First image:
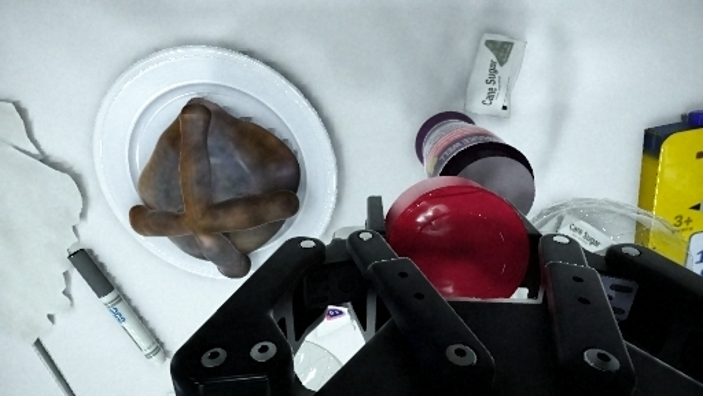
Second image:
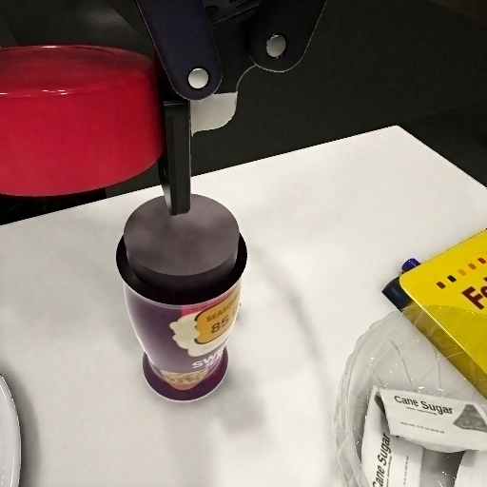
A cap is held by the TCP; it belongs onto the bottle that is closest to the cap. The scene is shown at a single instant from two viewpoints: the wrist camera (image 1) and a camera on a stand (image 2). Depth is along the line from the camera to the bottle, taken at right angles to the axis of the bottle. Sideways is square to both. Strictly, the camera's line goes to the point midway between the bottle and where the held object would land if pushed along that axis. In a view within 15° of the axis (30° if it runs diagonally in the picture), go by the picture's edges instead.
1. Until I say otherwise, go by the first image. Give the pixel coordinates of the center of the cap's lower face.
(444, 237)

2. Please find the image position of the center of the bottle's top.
(491, 197)

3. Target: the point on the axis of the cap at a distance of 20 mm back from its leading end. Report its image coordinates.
(456, 255)

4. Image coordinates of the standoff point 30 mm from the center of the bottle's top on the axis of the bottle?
(513, 225)

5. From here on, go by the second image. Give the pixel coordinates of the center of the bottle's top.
(182, 230)

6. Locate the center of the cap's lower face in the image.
(69, 150)

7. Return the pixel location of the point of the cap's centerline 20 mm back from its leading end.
(48, 70)

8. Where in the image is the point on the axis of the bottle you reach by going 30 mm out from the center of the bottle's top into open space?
(181, 162)

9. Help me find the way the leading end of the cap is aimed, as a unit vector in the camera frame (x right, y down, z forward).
[-0.04, 0.80, 0.60]

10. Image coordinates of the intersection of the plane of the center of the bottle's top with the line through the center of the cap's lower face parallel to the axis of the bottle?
(96, 247)

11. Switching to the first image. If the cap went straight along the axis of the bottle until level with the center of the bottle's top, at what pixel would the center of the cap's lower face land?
(428, 199)

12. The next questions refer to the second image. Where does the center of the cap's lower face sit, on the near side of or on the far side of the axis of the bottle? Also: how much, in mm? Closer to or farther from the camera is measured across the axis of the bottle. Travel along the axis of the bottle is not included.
near side, 3.0 mm

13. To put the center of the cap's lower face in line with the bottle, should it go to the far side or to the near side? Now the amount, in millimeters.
far side, 3.0 mm

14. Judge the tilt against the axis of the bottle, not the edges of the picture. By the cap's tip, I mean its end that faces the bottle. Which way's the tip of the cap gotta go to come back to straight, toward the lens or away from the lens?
Away

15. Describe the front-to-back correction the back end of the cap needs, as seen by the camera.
Leaning toward the camera

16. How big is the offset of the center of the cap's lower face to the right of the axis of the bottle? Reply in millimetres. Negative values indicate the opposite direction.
-30.2

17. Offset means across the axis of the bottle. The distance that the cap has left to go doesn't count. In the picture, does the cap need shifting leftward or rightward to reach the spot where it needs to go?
It needs shifting rightward.
